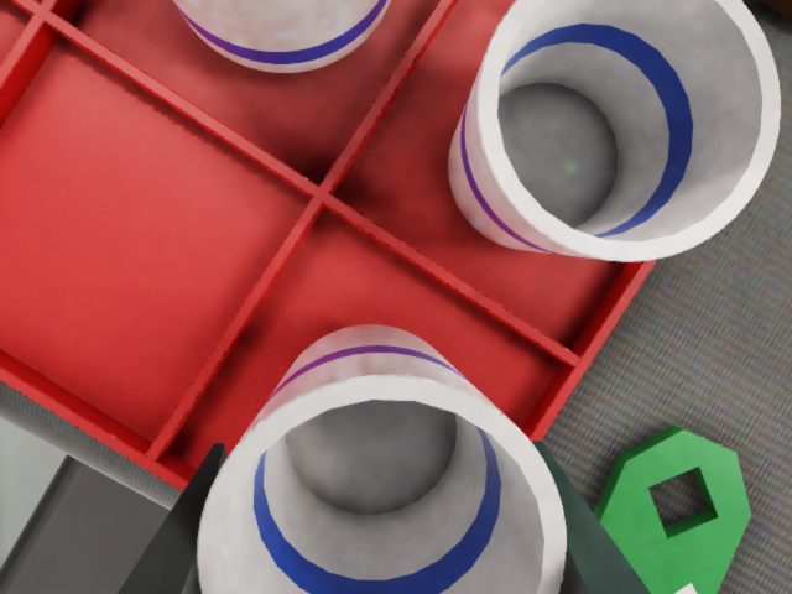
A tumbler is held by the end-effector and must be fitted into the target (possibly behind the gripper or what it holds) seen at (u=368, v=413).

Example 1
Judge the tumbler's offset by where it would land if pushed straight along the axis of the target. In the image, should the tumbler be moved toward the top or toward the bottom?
Bottom
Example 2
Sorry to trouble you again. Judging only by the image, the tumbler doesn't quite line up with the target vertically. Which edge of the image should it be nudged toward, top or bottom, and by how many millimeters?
Bottom, 1.1 mm
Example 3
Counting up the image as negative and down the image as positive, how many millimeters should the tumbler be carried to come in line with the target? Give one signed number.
+1.1 mm
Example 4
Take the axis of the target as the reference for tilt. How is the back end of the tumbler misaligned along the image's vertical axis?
Tilted down
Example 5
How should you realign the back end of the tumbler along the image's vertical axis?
Tilt it up
